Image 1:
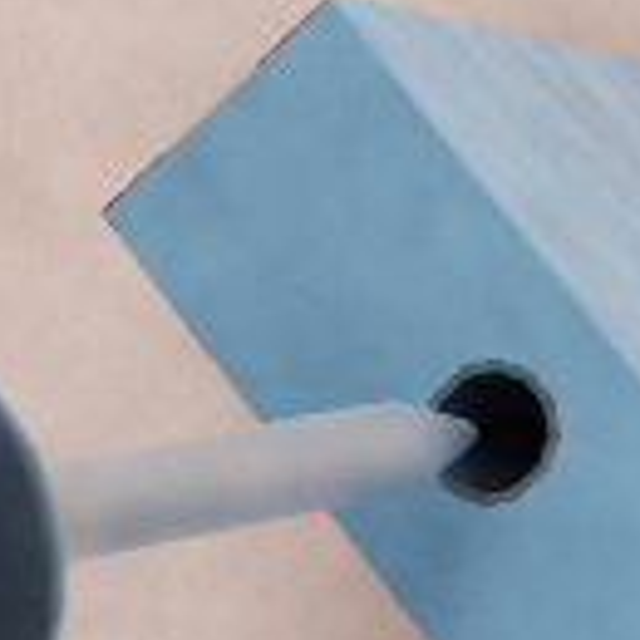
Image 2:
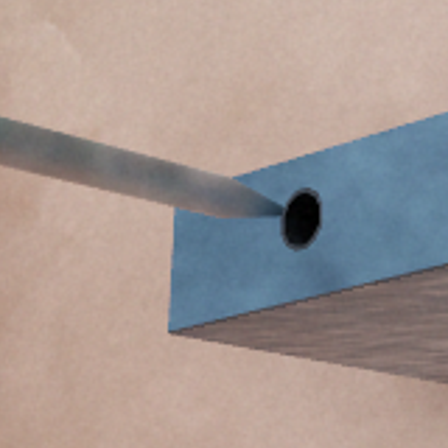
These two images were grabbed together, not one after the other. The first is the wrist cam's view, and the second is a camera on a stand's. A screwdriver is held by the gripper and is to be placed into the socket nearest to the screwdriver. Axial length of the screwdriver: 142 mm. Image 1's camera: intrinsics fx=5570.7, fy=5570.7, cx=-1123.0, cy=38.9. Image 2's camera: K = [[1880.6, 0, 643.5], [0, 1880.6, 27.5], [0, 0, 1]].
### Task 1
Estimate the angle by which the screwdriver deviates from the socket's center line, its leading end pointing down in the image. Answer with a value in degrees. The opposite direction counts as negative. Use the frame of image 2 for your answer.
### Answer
-1
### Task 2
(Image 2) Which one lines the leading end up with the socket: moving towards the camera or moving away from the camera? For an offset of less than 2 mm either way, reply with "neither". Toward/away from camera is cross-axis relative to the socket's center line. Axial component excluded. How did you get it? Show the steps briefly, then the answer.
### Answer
Image 2: leading end at x=279, y=210, socket at x=301, y=219
Image 1: leading end at x=464, y=433, socket at x=490, y=432
Let g be the gap along the axis, d the offset away from image 2's camera, and s the offset downward in image 2
s ≈ -0.3 mm
In image 2 it looks 2.3 mm out along the axis: 0.76 g + 0.65 d = 2.3
In image 1 it looks 0.1 mm across the axis (down is positive): -0.91 d + 0.41 s = 0.1
Solving: g = 3.2 mm, d = -0.2 mm
Answer: neither
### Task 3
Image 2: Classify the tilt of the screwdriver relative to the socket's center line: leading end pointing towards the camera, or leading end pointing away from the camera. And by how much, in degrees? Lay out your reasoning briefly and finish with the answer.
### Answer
If it were straight, the screwdriver would be seen about 50° from end-on
It's seen about 43° from end-on
Its tail end leans 50 - 43 = 7° towards the camera, so its leading end points away from the camera
Answer: 7° away
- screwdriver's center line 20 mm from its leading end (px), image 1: x=263, y=477
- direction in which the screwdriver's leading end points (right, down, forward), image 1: [0.63, -0.03, 0.78]
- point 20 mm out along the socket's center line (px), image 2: x=138, y=177
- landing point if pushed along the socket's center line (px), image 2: x=304, y=217
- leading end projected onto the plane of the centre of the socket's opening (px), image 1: x=497, y=436
